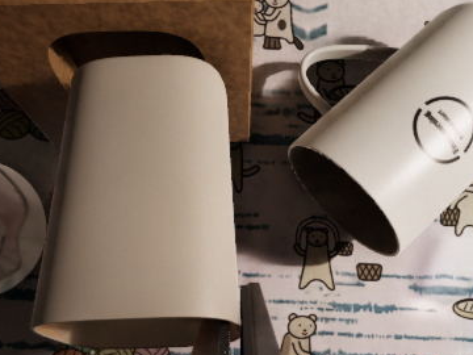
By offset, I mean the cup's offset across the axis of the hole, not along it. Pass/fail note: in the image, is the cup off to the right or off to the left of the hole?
Off to the right
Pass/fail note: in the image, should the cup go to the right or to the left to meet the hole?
To the left
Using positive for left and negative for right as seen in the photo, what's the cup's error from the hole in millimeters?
-9 mm
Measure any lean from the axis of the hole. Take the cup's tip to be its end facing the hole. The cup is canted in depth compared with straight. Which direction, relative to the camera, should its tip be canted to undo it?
Toward the camera
